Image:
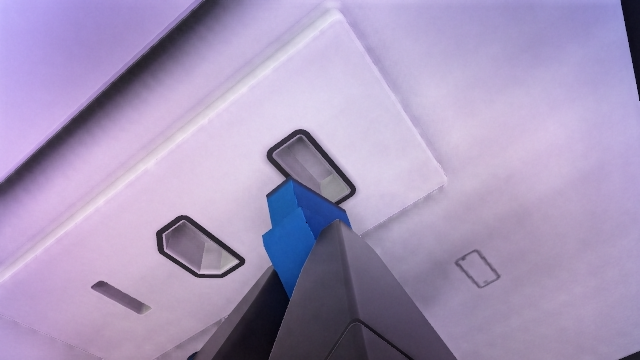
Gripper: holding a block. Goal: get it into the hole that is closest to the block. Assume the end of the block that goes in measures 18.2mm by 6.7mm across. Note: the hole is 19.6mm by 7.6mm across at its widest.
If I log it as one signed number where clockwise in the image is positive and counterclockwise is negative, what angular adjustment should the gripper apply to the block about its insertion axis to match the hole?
7°

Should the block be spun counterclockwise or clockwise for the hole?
Clockwise

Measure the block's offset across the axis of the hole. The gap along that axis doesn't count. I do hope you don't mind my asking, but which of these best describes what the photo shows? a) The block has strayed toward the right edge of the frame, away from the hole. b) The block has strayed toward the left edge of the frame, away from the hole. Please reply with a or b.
b

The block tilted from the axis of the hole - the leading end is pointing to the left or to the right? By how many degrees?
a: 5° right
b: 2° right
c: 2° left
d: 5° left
d

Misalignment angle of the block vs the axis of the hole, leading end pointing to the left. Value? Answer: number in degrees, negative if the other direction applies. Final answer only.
5

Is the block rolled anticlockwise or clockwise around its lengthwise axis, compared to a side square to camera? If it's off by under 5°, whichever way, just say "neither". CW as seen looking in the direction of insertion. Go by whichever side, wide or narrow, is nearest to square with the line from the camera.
anticlockwise

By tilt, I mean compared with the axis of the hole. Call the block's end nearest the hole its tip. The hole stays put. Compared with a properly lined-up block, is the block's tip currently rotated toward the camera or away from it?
The tip is rotated 13° toward the camera.

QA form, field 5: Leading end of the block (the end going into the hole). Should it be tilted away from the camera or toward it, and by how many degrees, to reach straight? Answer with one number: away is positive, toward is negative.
13°

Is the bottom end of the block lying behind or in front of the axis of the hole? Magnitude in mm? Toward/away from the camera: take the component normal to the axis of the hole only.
0 mm

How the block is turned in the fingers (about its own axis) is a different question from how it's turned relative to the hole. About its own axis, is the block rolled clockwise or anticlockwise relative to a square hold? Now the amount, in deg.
0°

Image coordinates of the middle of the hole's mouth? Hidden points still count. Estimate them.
(313, 173)

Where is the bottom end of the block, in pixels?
(308, 203)

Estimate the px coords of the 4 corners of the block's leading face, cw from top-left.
(265, 195), (289, 175), (345, 210), (323, 225)

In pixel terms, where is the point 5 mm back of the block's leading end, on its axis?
(313, 221)

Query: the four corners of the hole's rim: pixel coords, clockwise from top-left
(273, 154), (300, 135), (349, 191), (324, 207)

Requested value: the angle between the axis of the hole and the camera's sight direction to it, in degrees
34

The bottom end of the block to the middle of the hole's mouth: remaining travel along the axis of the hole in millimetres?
10 mm

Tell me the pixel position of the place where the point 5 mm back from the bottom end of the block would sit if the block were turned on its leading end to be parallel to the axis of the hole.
(310, 218)

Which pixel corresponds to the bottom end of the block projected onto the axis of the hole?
(318, 200)

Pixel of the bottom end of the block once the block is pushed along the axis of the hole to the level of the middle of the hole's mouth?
(303, 176)
